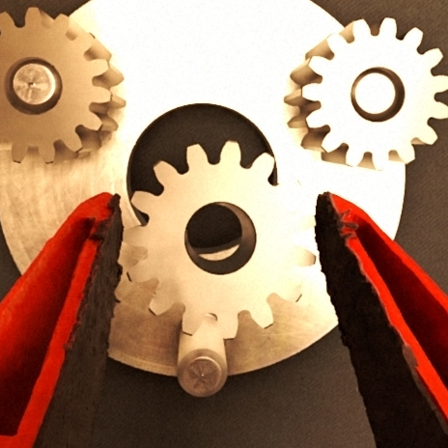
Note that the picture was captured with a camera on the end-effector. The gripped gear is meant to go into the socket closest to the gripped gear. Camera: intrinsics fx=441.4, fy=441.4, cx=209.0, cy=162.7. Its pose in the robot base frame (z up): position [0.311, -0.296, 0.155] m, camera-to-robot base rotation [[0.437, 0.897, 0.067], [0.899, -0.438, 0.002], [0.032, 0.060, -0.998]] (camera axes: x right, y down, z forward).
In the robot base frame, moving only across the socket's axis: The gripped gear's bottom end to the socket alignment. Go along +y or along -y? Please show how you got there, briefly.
Move right ≈ -2.8 mm, along [0.44, 0.90, 0.00]
Move toward the bottom of the picture ≈ -11.7 mm, along [0.90, -0.44, 0.00]
y: -2.8 × 0.9 + -11.7 × -0.44 = 2.6 mm
=> +y

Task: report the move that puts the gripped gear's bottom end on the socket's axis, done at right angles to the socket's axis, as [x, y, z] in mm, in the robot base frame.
[-11.7, 2.6, 0.0]

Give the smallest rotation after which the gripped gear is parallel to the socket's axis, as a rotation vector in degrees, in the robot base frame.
[5, 8, 0]

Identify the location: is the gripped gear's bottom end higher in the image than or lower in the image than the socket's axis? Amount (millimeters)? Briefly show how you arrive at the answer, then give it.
Leading end at [214, 231], socket at [202, 179]
Gap along the axis ≈ 28.6 mm
Pushed straight in, it lands at [210, 213]
Its miss has a component of 34.6 px toward the bottom of the picture
Scale that way ≈ 2.97 px/mm
Offset = 34.6 / 2.97 = 11.6 mm
=> 11.6 mm lower

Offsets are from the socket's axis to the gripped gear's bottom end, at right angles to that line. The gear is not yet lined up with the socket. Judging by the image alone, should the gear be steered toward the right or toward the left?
Toward the left

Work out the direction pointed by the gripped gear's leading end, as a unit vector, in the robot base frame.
[0.14, -0.08, -0.99]

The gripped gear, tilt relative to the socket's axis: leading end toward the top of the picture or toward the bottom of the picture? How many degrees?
9° down

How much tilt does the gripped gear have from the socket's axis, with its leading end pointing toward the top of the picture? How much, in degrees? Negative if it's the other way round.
-9

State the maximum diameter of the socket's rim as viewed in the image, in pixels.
152

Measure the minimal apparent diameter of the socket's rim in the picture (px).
149

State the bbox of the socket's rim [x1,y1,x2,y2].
[127, 102, 277, 253]

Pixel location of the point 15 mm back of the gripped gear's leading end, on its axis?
[217, 235]

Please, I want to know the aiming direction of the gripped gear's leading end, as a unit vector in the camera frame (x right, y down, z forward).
[-0.04, 0.10, 0.99]

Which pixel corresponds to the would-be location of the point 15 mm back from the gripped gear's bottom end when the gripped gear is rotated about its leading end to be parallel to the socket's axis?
[217, 245]
